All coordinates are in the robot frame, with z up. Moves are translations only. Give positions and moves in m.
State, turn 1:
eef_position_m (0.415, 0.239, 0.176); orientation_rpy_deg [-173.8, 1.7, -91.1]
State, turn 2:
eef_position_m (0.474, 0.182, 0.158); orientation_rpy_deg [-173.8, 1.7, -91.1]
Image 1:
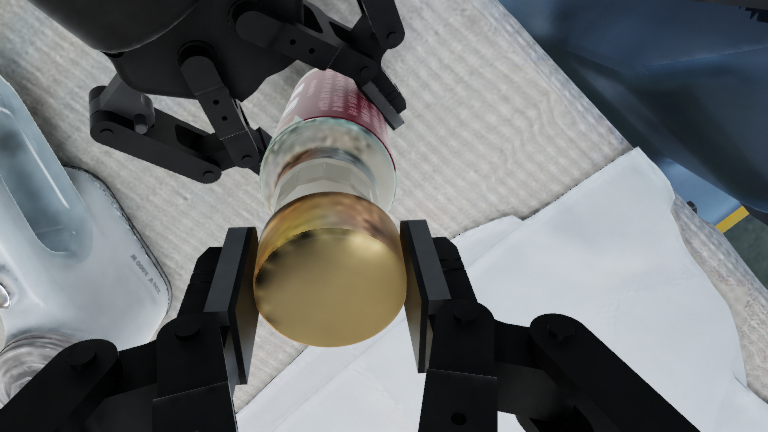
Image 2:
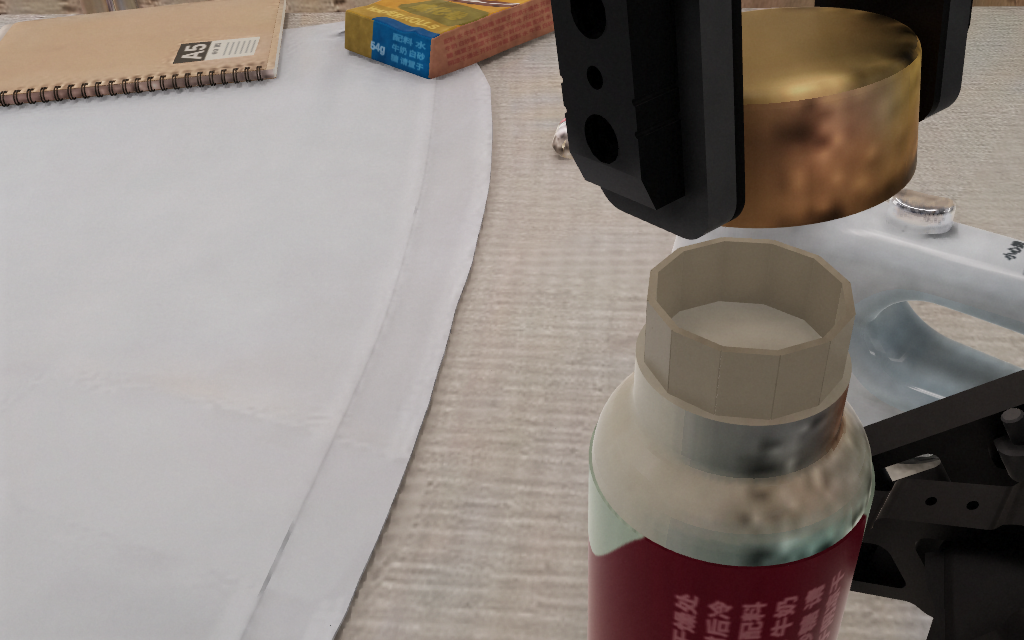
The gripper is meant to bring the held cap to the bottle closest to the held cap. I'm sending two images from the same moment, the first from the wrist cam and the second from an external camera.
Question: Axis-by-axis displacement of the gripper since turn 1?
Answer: (0.059, -0.057, -0.018)
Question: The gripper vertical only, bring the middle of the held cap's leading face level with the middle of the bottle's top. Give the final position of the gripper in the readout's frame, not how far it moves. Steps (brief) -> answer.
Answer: Now at (0.474, 0.182, 0.158)
Move by (0.000, 0.000, -0.026)
x: 0.474 + 0.000 = 0.474
y: 0.182 + 0.000 = 0.182
z: 0.158 - 0.026 = 0.132
Answer: (0.474, 0.182, 0.132)
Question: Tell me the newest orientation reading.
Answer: [-173.8, 1.7, -91.1]
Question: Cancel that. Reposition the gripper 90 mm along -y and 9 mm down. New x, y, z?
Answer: (0.474, 0.092, 0.149)
